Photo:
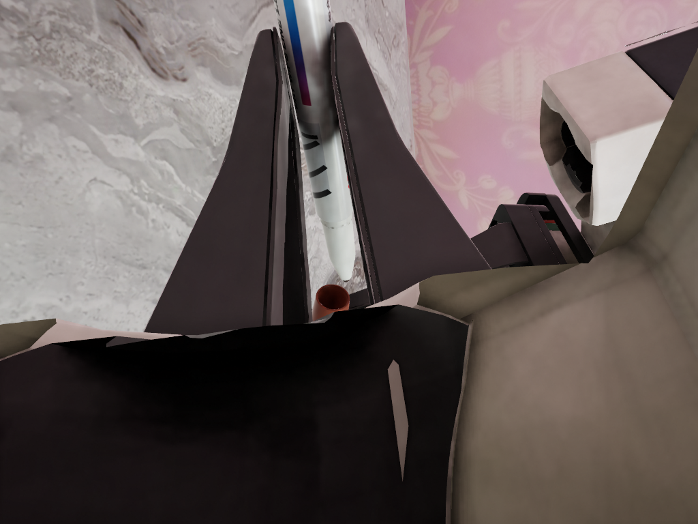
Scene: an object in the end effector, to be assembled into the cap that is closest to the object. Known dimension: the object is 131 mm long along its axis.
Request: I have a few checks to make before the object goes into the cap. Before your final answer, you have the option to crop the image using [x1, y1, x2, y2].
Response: [290, 220, 400, 330]
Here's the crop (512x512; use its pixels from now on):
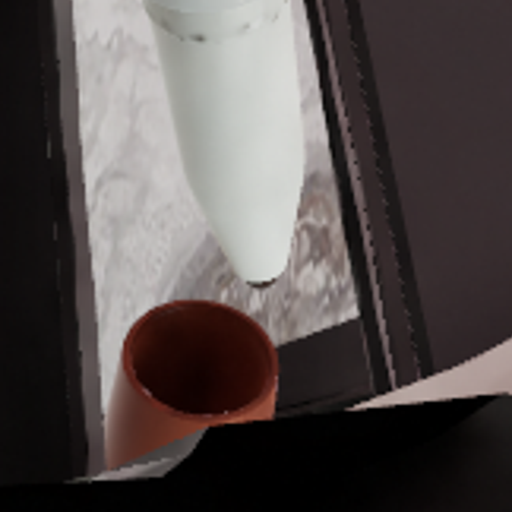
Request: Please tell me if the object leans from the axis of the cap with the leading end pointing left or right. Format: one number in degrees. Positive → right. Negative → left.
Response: 13
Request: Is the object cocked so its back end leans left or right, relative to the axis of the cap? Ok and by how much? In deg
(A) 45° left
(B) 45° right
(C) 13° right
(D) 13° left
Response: D
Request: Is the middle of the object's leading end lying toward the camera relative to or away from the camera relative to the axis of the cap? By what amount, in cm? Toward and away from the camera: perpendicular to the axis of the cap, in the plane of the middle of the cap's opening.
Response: 0.34 cm away
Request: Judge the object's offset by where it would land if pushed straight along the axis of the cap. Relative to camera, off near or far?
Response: Far
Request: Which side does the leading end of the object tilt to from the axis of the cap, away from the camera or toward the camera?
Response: Away
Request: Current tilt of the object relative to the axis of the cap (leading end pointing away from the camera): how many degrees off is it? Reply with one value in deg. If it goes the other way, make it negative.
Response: 6
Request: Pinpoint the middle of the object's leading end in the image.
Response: (263, 283)
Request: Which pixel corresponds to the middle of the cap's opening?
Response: (200, 358)
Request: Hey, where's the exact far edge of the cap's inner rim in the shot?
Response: (211, 306)
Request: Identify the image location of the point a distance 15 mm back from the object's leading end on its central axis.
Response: (240, 138)
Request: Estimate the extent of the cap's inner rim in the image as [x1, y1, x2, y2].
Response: [131, 305, 269, 413]
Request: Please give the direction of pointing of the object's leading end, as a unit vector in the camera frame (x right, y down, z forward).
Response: [0.09, 0.63, 0.77]
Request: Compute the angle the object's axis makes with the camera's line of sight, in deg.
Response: 38
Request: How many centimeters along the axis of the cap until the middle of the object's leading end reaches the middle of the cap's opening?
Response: 0.49 cm
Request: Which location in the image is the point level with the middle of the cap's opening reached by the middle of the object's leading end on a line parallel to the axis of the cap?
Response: (253, 330)
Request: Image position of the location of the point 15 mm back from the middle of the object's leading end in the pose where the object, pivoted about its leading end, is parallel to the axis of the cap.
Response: (296, 128)
